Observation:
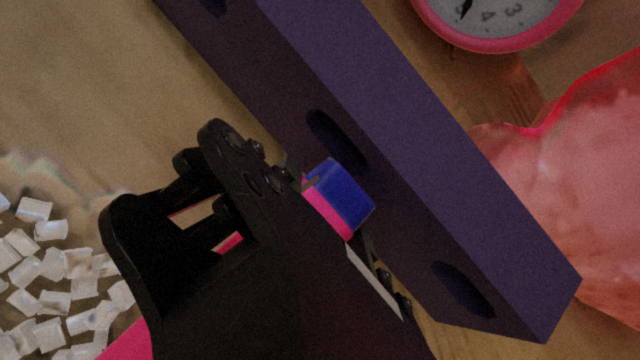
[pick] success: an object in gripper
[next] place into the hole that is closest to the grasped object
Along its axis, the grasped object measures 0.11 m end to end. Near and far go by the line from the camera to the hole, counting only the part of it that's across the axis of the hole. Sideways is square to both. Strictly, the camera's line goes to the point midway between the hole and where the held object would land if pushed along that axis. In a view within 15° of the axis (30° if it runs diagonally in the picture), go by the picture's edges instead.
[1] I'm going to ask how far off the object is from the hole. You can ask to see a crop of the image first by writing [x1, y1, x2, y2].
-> [290, 80, 490, 280]
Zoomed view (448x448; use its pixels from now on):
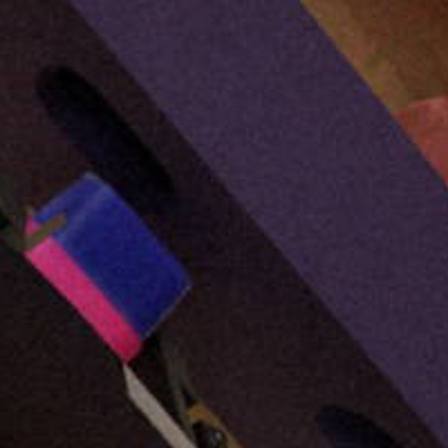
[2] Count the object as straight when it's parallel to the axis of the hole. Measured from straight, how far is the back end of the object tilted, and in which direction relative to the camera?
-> 14°, away from the camera
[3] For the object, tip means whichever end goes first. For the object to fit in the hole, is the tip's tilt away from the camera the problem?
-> No
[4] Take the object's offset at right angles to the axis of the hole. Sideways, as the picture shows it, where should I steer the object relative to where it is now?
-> Further left
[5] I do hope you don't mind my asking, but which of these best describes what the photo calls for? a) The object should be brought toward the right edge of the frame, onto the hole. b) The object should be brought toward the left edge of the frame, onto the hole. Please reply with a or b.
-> b
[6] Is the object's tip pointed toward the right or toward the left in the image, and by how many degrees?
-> Toward the right, 2°
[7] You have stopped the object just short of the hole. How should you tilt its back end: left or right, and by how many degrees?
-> Right, 2°
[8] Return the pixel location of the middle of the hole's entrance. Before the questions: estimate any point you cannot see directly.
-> [105, 143]
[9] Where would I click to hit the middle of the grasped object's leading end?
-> [138, 230]
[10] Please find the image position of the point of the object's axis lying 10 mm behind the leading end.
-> [90, 276]
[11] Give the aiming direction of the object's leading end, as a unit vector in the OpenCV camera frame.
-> [0.72, -0.68, 0.15]
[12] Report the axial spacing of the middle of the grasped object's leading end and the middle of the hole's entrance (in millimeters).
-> 6
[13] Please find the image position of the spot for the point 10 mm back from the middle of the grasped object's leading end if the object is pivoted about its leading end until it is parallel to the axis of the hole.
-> [95, 275]
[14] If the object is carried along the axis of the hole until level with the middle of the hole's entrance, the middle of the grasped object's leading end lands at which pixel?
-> [165, 203]
